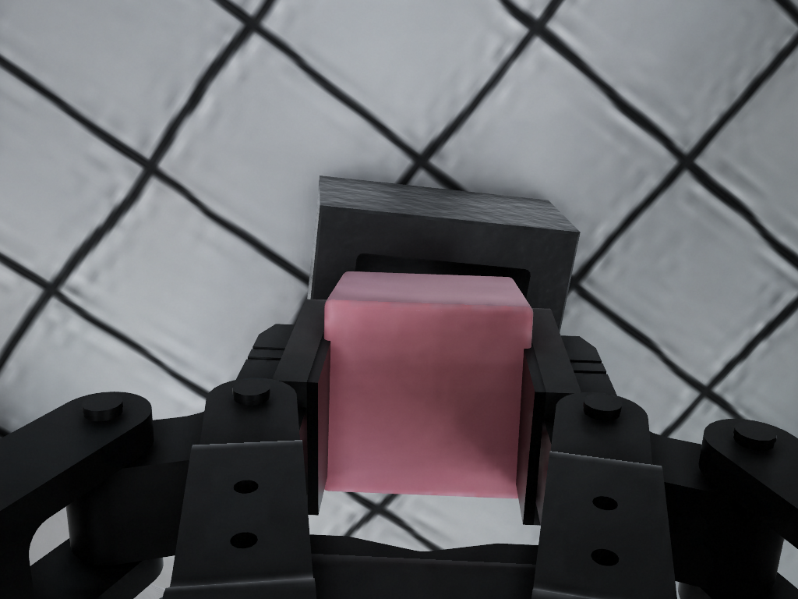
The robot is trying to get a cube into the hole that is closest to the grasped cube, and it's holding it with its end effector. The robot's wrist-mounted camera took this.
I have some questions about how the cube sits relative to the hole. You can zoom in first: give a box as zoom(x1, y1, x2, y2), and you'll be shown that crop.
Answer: zoom(210, 180, 620, 590)
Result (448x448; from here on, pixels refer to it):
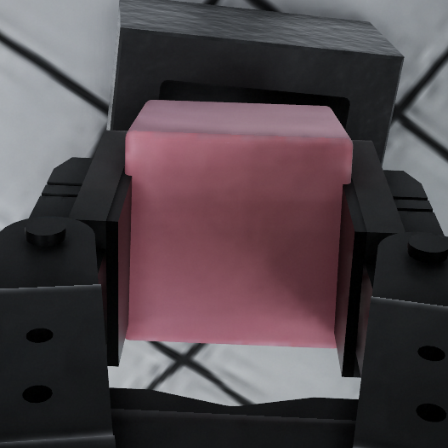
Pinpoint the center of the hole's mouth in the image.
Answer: (244,175)
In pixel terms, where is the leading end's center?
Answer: (235,190)
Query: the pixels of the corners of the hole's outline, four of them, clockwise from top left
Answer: (161,79), (351,98), (320,264), (140,250)
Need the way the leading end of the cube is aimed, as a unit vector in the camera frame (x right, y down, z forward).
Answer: [0.03, -0.17, 0.98]
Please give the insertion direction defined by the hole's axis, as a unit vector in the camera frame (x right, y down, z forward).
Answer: [-0.09, -0.35, 0.93]
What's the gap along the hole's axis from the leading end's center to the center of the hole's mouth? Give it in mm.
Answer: 11.6 mm
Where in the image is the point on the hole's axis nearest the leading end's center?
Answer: (251,201)
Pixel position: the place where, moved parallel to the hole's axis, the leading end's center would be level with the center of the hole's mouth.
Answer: (228,165)
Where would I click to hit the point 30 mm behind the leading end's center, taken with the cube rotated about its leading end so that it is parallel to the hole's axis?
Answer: (258,271)
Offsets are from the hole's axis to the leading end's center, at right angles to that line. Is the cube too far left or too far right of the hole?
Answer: left
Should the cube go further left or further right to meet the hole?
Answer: right
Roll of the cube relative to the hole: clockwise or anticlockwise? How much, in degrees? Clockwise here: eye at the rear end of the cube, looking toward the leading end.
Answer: Anticlockwise, 5°
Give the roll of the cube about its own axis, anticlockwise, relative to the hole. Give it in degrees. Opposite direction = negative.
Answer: 5
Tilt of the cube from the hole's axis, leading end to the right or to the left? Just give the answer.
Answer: Right
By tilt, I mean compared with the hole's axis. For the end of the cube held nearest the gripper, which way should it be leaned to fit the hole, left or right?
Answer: right
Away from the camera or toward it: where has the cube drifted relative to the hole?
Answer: Toward it
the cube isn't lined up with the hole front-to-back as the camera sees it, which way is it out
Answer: forward, toward the camera
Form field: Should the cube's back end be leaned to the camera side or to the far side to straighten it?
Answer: The back end should be leaned 12° to the far side.
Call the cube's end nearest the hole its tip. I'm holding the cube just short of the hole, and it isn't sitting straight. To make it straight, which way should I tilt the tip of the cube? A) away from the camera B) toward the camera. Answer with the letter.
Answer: B
